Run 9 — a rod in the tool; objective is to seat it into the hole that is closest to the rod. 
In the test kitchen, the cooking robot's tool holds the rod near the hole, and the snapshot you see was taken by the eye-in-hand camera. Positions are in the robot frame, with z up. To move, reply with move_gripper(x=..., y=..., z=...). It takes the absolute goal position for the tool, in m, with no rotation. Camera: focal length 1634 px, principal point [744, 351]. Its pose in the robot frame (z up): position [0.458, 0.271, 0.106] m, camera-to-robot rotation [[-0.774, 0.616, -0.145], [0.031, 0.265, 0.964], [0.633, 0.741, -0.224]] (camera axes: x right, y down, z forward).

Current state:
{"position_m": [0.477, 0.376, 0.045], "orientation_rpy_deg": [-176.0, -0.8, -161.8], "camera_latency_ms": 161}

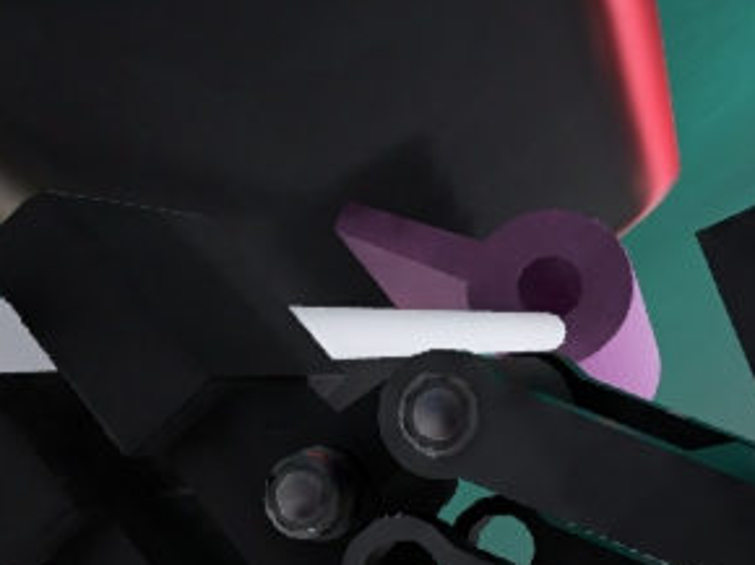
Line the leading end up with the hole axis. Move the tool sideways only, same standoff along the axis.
move_gripper(x=0.473, y=0.376, z=0.040)
